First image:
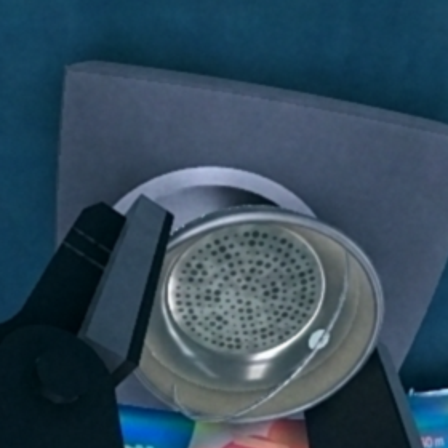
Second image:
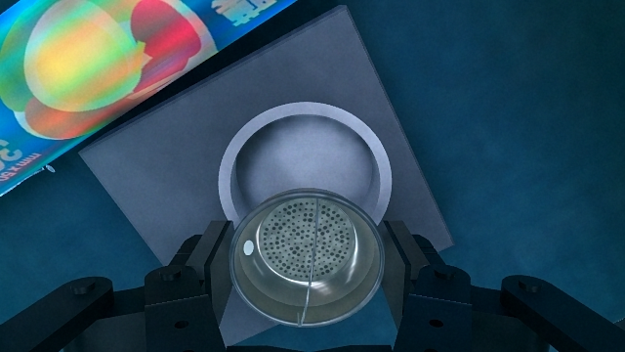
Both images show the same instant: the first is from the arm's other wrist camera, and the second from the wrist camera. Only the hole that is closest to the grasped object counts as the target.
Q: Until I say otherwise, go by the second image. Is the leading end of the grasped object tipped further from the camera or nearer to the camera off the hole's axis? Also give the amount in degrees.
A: Nearer, 1°
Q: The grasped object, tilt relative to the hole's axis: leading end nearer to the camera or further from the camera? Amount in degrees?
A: Nearer, 1°
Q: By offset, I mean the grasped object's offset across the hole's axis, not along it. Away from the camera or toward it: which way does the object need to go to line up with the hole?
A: toward
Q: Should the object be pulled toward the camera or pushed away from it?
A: pulled
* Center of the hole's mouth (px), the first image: (210, 287)
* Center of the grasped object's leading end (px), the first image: (246, 294)
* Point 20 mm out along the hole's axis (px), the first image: (211, 335)
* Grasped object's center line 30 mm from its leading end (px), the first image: (265, 394)
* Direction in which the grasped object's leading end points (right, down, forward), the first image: [-0.07, -0.30, 0.95]
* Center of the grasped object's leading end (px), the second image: (306, 240)
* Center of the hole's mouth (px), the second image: (305, 187)
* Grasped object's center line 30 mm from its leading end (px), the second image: (308, 292)
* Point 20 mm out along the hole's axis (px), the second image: (307, 210)
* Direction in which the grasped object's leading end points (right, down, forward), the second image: [-0.02, -0.37, 0.93]
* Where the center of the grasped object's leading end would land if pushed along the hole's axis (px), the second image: (305, 217)
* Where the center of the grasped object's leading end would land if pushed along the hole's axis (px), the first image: (240, 254)
